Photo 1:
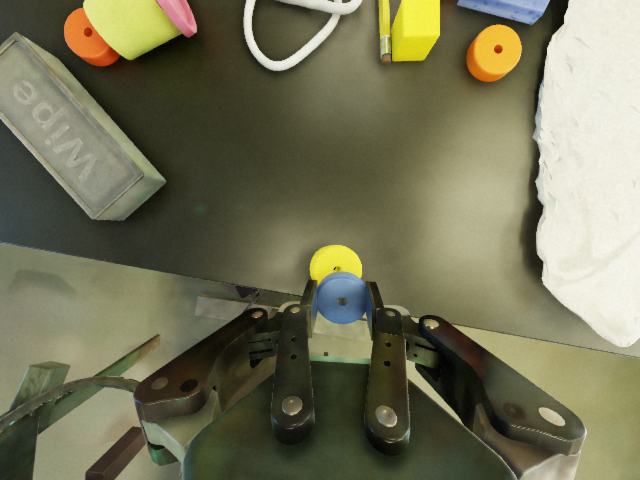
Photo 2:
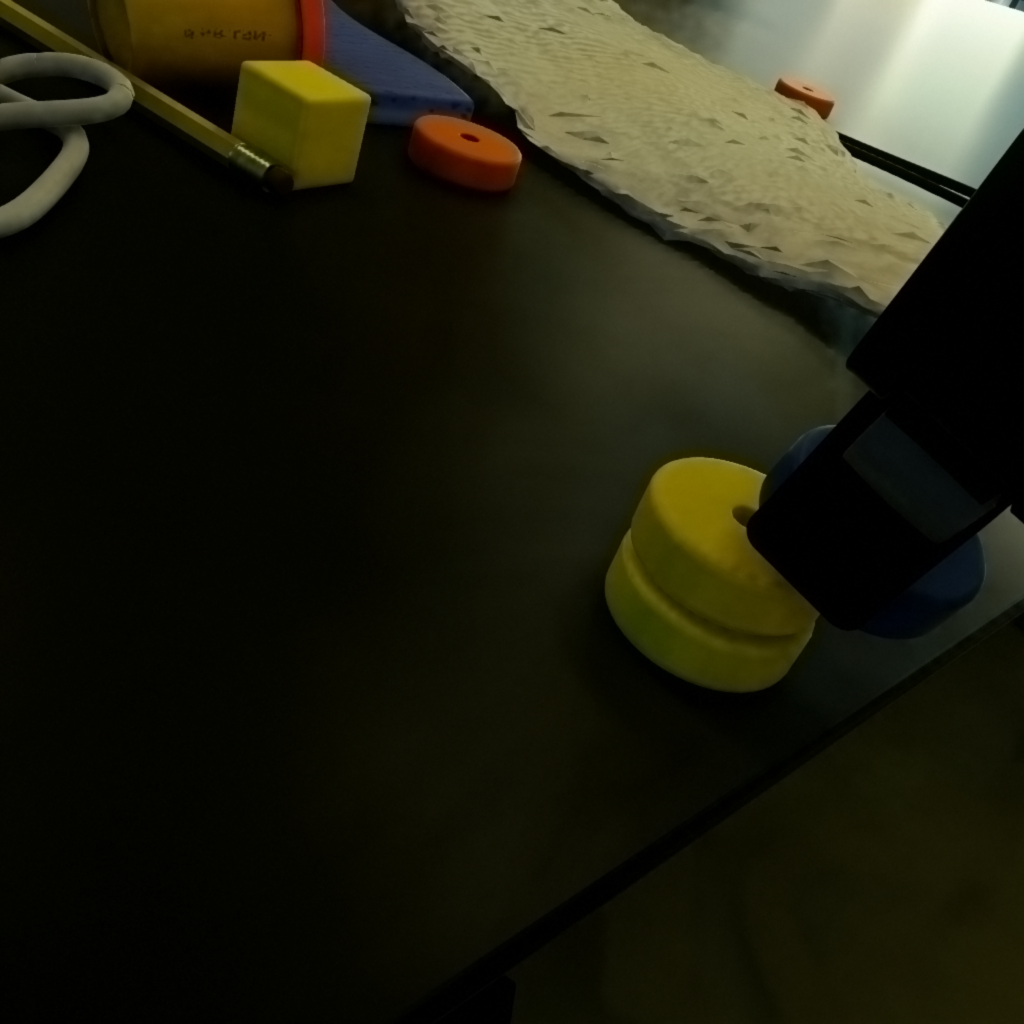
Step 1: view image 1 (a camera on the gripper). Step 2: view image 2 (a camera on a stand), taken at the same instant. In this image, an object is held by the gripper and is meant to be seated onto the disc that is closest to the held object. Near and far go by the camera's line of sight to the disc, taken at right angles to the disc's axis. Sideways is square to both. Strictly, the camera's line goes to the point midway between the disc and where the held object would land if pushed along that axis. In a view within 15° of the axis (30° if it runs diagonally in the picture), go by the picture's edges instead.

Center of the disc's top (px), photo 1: (337,270)
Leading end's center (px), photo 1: (341,293)
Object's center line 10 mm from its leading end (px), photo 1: (341,300)
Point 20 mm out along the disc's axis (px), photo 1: (340,276)
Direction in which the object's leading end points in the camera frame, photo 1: [0.09, -0.25, 0.96]
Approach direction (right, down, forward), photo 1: [-0.01, -0.05, 1.00]
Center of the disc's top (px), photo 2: (750,518)
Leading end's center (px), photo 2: (850,548)
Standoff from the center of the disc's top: 4.3 mm
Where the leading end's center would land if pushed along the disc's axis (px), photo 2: (837,567)
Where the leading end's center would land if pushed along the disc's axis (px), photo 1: (341,292)
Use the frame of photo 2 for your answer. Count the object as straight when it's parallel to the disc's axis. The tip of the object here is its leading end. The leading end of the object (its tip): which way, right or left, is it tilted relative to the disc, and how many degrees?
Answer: Left, 11°
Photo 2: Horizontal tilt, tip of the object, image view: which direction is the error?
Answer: Left
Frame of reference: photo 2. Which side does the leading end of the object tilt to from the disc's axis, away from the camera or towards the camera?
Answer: Away
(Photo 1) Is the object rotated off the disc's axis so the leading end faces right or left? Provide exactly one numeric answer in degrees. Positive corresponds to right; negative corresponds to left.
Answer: +6
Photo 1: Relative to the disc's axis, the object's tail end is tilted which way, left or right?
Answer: Left
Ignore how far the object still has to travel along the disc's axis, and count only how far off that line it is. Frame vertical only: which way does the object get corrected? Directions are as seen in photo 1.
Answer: Toward the top
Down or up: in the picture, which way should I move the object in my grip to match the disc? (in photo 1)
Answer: up
